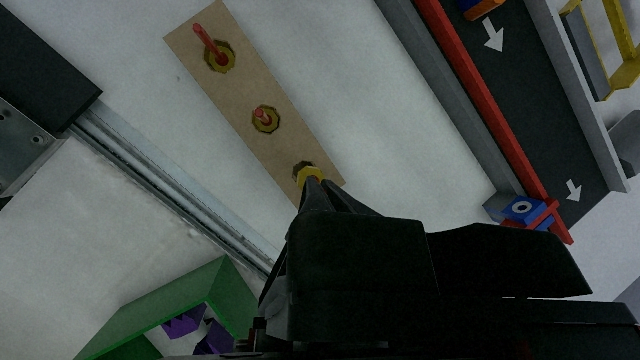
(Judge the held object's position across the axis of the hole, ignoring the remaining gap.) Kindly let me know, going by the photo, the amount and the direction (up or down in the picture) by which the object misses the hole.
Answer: Up, 1.8 mm
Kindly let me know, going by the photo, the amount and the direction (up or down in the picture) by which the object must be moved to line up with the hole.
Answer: Down, 1.8 mm
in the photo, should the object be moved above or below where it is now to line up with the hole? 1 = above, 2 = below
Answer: 2
